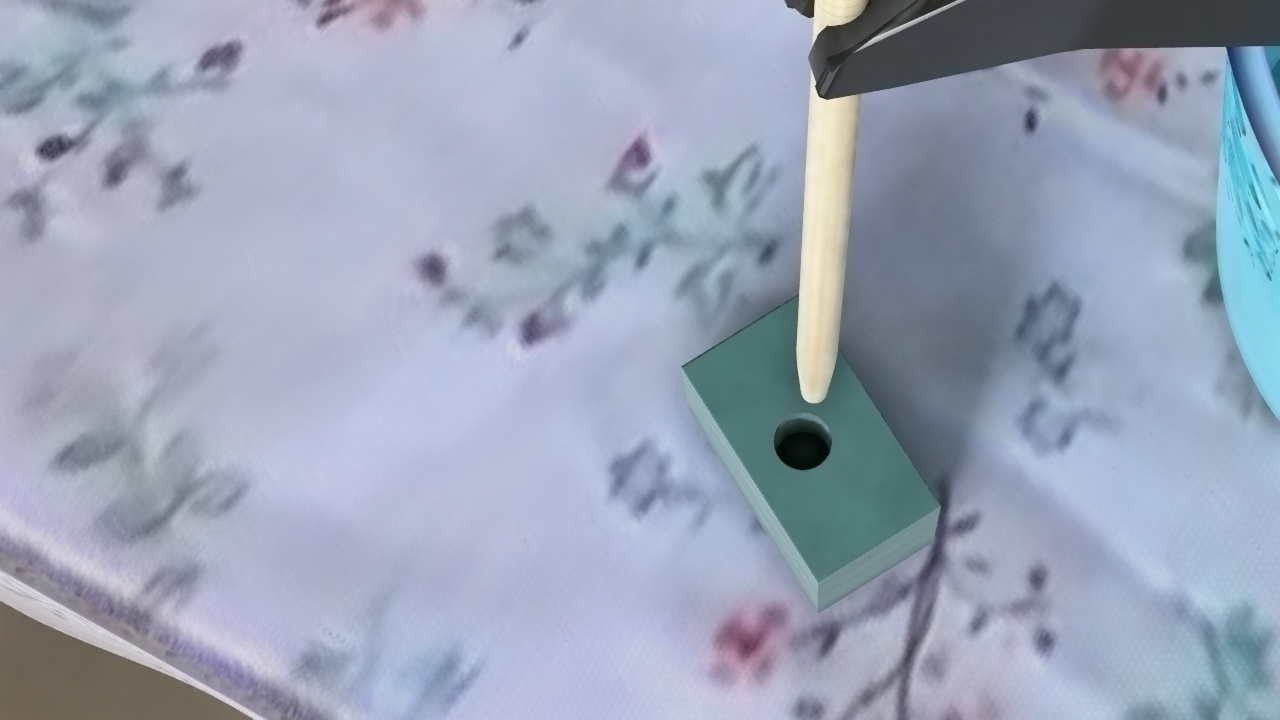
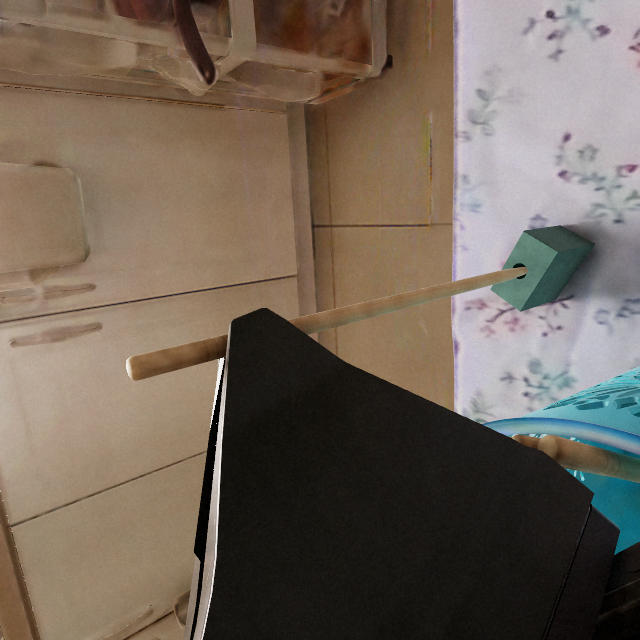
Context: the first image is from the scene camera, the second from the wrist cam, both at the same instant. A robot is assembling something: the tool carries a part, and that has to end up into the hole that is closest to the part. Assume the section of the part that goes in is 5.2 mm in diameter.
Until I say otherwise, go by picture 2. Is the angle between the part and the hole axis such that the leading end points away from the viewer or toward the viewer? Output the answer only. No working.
away
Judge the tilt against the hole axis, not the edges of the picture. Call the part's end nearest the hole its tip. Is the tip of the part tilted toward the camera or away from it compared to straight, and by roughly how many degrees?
Away from the camera, 4.2°
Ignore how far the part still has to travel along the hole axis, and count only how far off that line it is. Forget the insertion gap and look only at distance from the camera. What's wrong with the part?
Too close to the camera.
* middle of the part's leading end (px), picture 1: (813,392)
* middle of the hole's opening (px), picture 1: (802,441)
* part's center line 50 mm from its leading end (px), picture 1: (820,298)
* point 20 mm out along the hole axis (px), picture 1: (802,418)
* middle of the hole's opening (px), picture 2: (519,271)
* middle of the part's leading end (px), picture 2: (524,270)
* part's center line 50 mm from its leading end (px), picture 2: (470,284)
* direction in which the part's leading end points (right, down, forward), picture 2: [0.75, -0.19, 0.63]
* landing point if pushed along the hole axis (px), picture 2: (531,268)
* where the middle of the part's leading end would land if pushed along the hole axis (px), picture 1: (813,399)
